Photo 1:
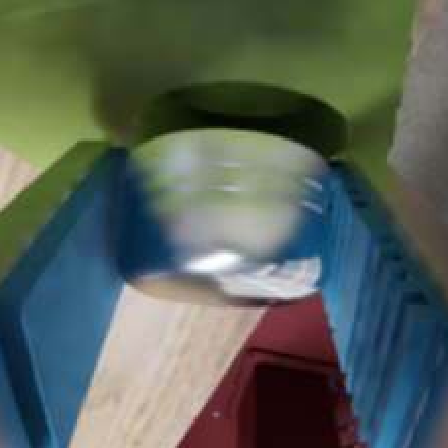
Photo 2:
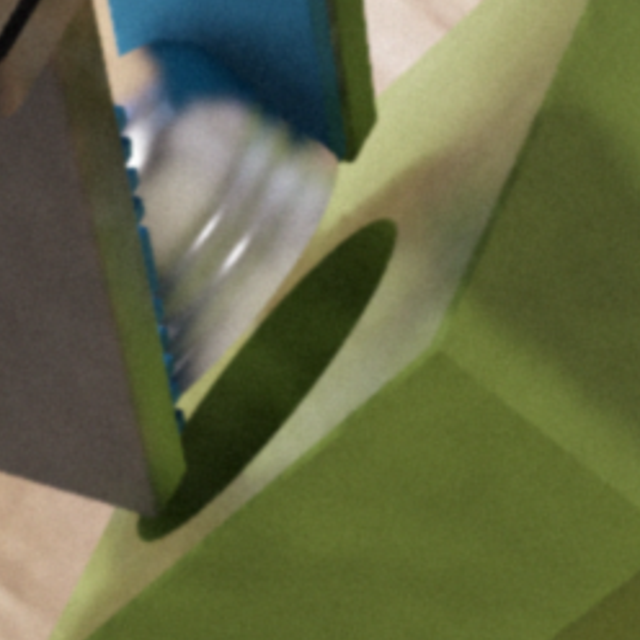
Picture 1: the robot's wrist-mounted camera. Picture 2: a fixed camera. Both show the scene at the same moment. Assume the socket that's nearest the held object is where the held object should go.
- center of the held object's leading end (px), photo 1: (228, 175)
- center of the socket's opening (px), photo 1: (242, 135)
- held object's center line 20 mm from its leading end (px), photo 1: (221, 297)
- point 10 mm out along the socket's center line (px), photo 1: (239, 188)
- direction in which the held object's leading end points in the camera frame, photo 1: [0.05, -0.96, 0.27]
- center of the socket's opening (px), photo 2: (265, 379)
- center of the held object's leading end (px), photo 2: (218, 293)
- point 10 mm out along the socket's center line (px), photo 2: (182, 313)
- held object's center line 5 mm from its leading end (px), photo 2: (177, 260)
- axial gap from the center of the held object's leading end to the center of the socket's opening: 0.9 cm
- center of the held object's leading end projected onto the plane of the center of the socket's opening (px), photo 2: (292, 351)
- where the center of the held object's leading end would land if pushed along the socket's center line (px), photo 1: (231, 126)
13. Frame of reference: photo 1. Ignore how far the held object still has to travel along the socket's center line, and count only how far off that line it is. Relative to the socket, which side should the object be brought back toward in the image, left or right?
Right
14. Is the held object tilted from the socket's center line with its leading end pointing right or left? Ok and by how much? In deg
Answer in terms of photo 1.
left, 1°
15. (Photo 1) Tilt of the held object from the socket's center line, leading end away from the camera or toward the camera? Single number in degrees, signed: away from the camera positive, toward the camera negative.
+3
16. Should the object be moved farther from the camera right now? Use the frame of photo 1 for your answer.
Yes
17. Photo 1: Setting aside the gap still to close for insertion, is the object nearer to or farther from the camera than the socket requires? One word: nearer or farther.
nearer
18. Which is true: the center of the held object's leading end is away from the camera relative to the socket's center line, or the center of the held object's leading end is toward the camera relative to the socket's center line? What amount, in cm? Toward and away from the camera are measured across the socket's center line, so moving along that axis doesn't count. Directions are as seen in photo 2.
toward, 0.2 cm
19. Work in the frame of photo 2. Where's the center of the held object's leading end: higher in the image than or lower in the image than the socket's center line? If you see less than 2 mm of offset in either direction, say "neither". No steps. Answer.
higher
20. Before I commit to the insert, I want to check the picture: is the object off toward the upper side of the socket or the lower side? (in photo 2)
It's off toward the upper side in the picture.
